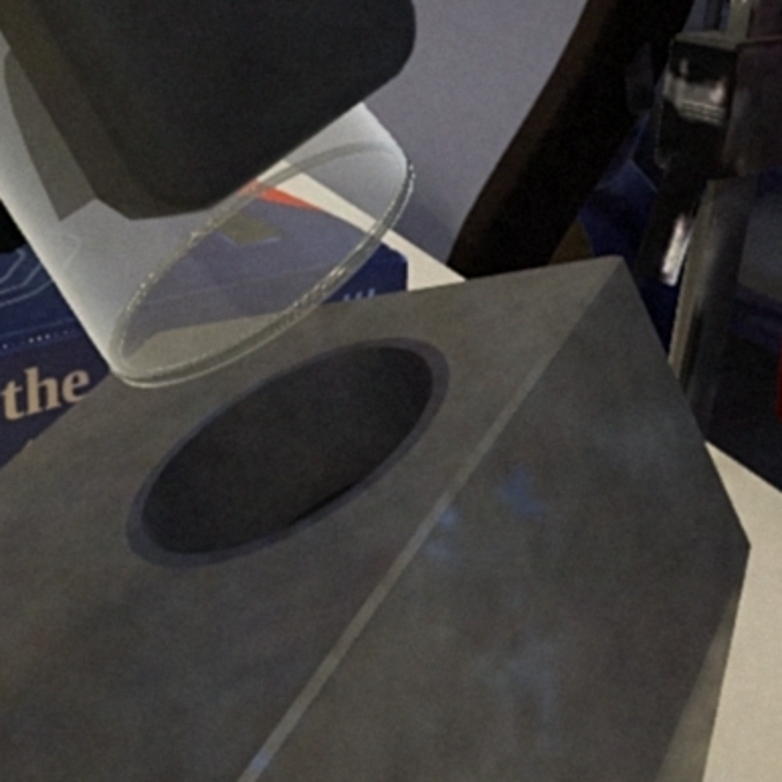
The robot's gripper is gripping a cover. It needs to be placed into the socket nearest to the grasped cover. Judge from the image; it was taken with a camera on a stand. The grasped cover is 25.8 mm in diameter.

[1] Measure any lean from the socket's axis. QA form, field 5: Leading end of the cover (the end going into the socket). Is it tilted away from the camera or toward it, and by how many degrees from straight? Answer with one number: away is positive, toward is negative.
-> 5°
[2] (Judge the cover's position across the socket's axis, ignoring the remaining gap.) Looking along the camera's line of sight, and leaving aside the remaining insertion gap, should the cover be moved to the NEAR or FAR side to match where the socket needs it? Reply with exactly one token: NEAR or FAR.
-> FAR
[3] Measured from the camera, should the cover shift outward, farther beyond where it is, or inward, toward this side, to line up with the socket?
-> Outward
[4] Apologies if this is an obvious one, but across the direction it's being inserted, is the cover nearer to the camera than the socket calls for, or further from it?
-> nearer
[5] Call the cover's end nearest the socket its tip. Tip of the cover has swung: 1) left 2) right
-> 2
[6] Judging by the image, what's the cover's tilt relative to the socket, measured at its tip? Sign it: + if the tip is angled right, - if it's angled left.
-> 7°
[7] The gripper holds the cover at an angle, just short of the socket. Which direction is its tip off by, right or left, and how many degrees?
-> Right, 7 degrees
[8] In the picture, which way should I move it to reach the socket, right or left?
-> left
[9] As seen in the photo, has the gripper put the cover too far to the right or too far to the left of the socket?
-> It has put it too far to the right.
